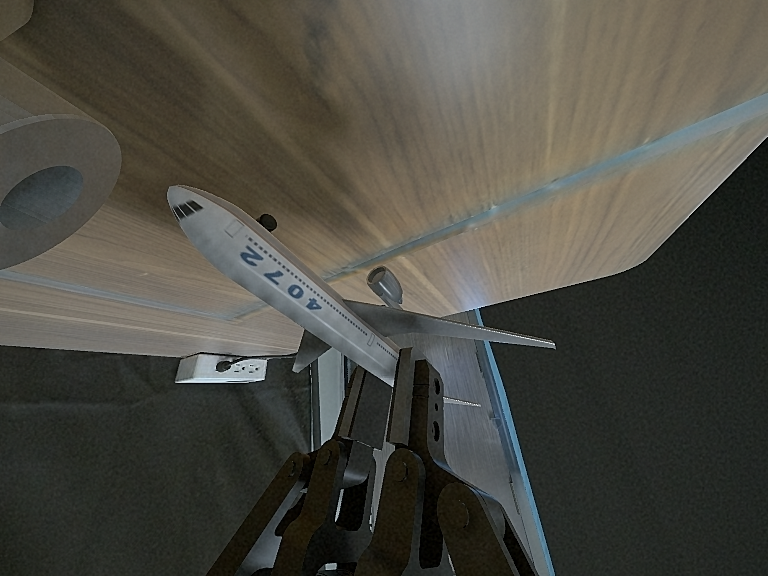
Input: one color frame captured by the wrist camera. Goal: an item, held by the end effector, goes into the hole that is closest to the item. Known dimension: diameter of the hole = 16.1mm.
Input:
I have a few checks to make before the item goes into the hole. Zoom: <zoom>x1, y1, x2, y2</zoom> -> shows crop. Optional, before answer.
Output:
<zoom>0, 0, 450, 450</zoom>
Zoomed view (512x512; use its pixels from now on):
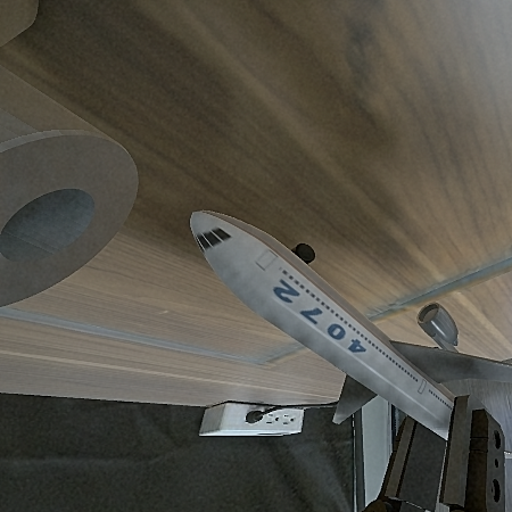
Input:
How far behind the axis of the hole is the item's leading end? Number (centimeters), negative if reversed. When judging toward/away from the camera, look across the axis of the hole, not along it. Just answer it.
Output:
-0.49
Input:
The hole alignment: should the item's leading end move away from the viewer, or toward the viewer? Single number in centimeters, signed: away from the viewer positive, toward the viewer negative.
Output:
0.49
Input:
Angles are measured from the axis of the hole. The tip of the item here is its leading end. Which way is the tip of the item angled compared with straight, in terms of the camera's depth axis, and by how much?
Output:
Toward the camera, 8°
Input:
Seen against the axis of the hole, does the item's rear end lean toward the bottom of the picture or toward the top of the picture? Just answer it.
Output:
down
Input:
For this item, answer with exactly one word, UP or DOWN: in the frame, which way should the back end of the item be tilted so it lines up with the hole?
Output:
UP
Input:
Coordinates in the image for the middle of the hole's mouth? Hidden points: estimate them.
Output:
(52, 225)
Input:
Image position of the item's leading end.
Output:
(192, 212)
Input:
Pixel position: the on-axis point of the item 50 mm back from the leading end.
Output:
(365, 352)
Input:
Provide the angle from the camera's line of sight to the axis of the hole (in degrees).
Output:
66°
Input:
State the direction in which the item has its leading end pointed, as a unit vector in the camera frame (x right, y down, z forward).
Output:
[-0.54, -0.62, -0.57]
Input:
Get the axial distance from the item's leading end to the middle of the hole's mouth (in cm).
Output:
1.40 cm
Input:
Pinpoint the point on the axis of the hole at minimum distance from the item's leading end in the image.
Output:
(150, 273)
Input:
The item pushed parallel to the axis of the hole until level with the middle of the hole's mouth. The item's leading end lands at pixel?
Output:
(98, 153)
